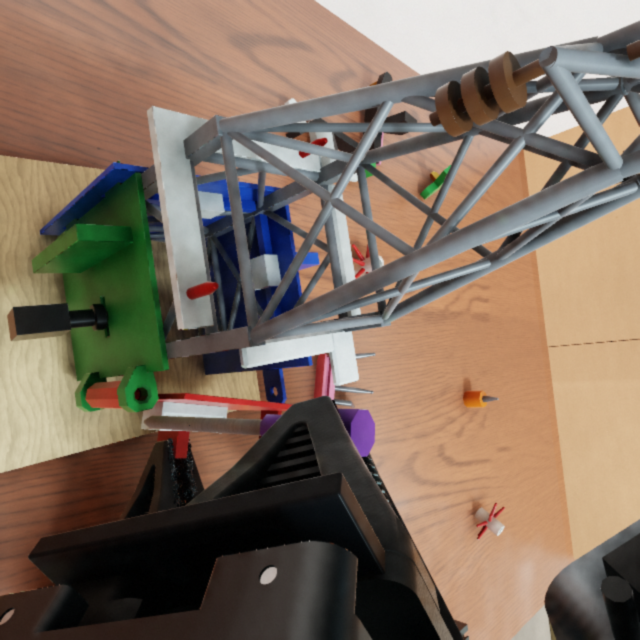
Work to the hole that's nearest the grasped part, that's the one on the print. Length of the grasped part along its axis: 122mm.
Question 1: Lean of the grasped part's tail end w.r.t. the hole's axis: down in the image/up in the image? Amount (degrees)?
down, 1 degree
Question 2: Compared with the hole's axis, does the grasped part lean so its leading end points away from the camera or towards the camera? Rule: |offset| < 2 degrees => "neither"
towards
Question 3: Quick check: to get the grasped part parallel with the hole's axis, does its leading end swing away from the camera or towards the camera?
away
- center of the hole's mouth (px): x=142, y=394
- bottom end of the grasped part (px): x=145, y=421
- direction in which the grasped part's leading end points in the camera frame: [-0.80, 0.10, 0.59]
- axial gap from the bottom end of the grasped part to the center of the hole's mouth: 4.1 mm
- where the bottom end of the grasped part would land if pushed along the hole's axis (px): x=141, y=421
